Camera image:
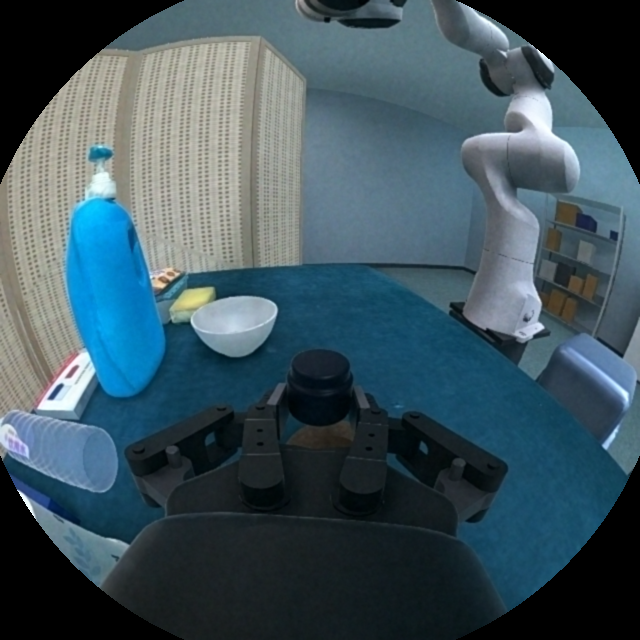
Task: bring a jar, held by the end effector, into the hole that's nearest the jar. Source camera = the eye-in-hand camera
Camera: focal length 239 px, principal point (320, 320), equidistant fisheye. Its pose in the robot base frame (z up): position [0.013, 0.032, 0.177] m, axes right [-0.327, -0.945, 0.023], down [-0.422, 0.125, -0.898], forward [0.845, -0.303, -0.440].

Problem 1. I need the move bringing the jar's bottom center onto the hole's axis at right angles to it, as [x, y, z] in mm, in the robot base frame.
[-23.0, -4.3, 0.0]

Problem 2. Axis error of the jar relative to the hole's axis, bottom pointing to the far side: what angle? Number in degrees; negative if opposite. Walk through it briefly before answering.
If it were straight, the jar would be seen about 43° from end-on
It's seen about 50° from end-on
Its top leans 50 - 43 = 7° to the far side, so its bottom points to the near side
=> -7

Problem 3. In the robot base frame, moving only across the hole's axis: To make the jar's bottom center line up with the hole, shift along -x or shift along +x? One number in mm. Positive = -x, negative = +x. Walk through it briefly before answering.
Move right ≈ 13.2 mm, along [-0.40, -0.92, 0.00]
Move to the far side ≈ -19.3 mm, along [0.92, -0.40, 0.00]
x: 13.2 × -0.4 + -19.3 × 0.92 = -23.0 mm
=> 23.0

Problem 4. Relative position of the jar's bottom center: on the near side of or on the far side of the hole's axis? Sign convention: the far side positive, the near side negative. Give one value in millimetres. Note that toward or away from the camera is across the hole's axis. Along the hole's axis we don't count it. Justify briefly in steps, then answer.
Bottom at (319, 406), hole at (334, 458)
Gap along the axis ≈ 32.8 mm
Pushed straight in, it lands at (318, 436)
Its miss has a component of 21.6 px to the far side
Scale that way ≈ 1.12 px/mm
Offset = 21.6 / 1.12 = 19.3 mm
=> 19.3

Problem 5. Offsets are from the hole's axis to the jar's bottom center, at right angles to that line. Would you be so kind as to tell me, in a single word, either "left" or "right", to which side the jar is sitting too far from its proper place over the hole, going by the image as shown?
left

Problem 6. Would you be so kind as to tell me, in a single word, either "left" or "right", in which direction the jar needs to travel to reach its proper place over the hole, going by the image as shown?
right
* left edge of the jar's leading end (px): (288, 404)
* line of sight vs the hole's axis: 31°
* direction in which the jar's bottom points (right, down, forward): [-0.03, 0.94, 0.33]
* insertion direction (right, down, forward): [-0.02, 0.90, 0.44]
